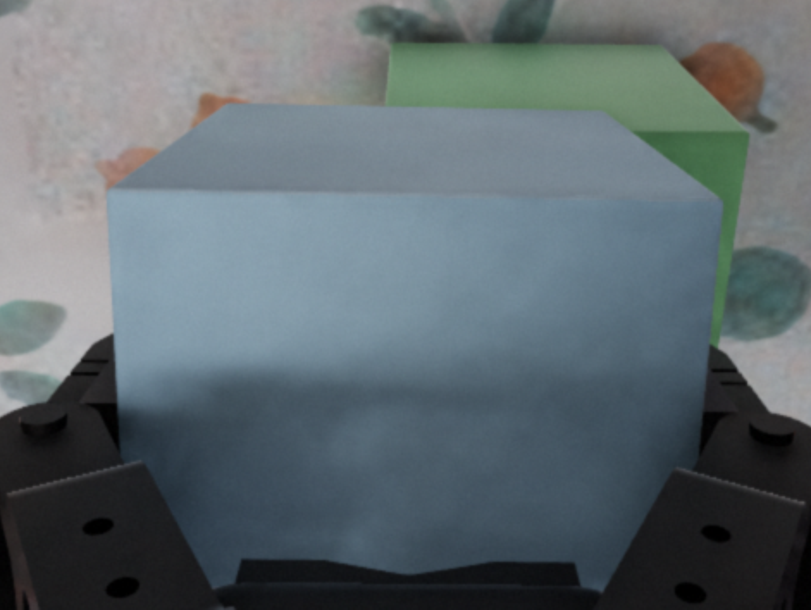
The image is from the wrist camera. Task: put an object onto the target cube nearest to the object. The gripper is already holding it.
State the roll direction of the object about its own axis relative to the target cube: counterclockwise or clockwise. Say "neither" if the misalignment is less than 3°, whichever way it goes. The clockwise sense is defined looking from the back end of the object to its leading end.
neither
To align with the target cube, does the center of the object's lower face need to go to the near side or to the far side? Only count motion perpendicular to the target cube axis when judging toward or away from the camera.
Far side
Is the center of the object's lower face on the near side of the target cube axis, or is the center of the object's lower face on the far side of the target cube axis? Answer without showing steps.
Near side
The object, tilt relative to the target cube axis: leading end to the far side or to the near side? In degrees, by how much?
8° to the far side
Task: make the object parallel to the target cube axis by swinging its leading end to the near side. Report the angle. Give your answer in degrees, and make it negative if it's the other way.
+8
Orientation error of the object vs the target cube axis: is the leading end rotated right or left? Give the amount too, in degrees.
1° left
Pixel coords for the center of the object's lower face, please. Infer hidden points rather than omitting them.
(412, 288)
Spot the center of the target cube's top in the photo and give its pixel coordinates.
(555, 296)
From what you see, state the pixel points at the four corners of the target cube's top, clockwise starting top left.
(379, 127), (753, 131), (707, 443), (380, 442)
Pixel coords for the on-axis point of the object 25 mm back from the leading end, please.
(411, 338)
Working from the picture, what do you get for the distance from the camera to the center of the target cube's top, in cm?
19.7 cm
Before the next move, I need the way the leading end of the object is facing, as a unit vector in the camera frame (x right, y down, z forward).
[-0.02, -0.24, 0.97]
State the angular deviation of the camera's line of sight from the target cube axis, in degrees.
29
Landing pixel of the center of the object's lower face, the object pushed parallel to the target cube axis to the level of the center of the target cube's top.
(412, 269)
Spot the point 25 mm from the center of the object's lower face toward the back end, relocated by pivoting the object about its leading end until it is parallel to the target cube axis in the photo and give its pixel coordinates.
(412, 357)
